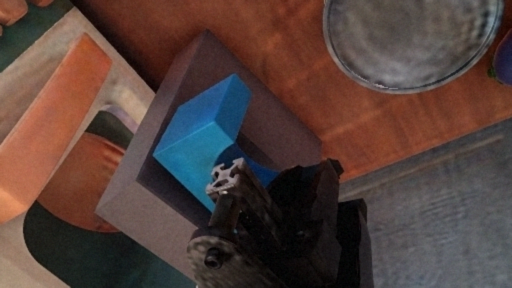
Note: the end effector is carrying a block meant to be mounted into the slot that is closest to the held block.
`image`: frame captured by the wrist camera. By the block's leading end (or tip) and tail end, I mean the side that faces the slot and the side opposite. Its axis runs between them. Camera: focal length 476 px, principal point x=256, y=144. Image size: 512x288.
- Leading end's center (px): x=219, y=183
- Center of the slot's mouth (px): x=248, y=163
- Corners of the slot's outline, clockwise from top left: x=204, y=99, x=296, y=181, x=292, y=228, x=188, y=141
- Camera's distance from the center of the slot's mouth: 21.3 cm
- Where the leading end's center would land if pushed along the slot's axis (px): x=210, y=189

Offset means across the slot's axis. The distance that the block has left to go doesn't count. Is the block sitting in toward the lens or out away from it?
in

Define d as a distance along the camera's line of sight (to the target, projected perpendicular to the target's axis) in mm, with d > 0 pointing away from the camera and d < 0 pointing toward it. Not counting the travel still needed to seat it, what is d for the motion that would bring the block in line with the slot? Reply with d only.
33

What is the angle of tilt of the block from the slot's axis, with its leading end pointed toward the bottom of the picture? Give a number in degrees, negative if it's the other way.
-7

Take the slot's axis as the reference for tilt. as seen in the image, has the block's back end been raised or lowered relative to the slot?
it's been lowered.

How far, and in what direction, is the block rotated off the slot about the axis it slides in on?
2 degrees clockwise

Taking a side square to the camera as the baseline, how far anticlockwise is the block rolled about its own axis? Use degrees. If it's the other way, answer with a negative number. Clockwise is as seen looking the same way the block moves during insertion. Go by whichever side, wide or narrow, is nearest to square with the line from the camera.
32
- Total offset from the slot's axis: 33 mm
